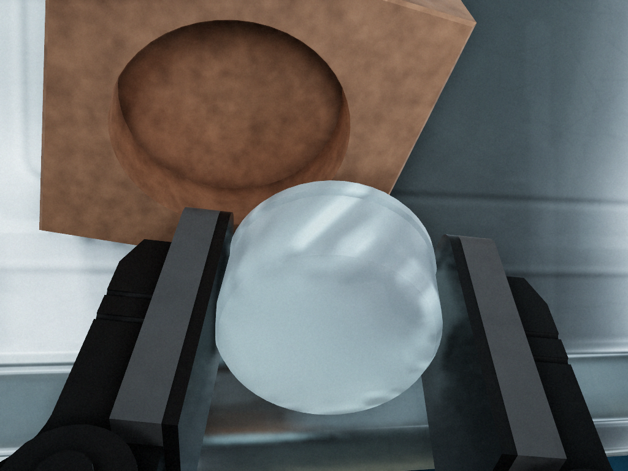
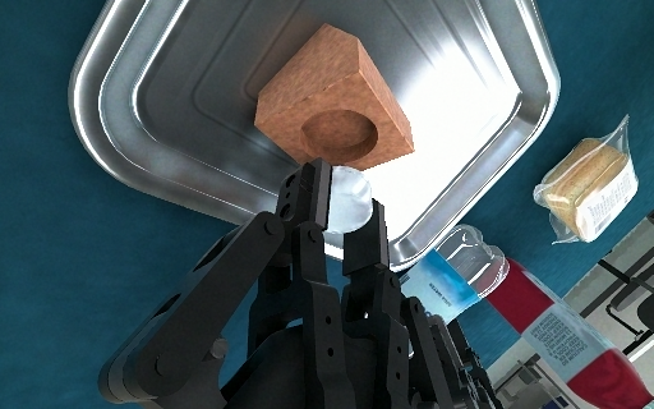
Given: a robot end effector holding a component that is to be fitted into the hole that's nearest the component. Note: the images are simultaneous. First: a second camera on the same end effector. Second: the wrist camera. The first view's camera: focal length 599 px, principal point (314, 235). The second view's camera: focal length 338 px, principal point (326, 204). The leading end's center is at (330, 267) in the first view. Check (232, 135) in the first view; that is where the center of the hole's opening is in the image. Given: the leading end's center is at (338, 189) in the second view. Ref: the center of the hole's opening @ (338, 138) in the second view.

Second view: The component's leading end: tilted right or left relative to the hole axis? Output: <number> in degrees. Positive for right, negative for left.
-1

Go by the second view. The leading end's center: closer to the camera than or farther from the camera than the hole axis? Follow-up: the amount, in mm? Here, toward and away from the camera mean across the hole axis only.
21.4 mm farther

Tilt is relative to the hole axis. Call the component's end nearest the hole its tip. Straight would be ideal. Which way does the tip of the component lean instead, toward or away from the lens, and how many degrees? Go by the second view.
Away from the lens, 10°

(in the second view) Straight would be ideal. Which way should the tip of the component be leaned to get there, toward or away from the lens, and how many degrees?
Toward the lens, 10°
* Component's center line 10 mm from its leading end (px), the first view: (330, 309)
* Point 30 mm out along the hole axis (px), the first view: (230, 276)
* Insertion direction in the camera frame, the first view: [-0.09, -0.67, 0.73]
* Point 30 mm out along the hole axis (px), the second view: (339, 193)
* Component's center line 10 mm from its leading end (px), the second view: (339, 204)
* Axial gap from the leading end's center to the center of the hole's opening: 13.9 mm
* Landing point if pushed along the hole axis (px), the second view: (338, 167)
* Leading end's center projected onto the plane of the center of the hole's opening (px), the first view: (321, 210)

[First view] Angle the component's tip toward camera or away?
toward
